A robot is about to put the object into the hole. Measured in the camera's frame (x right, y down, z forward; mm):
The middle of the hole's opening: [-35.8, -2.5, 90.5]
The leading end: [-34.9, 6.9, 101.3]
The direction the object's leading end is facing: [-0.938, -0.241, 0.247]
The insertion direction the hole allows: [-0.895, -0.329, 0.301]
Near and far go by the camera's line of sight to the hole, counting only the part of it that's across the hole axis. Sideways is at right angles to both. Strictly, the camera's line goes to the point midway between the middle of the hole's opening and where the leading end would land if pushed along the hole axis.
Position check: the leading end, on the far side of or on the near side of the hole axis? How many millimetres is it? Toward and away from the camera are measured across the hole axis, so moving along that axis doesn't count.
12.8 mm to the far side
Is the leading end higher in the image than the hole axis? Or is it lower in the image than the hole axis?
Lower
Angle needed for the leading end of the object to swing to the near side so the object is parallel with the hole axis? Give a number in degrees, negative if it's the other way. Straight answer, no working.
-2
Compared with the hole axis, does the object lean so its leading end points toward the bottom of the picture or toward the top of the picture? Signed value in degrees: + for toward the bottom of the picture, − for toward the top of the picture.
6
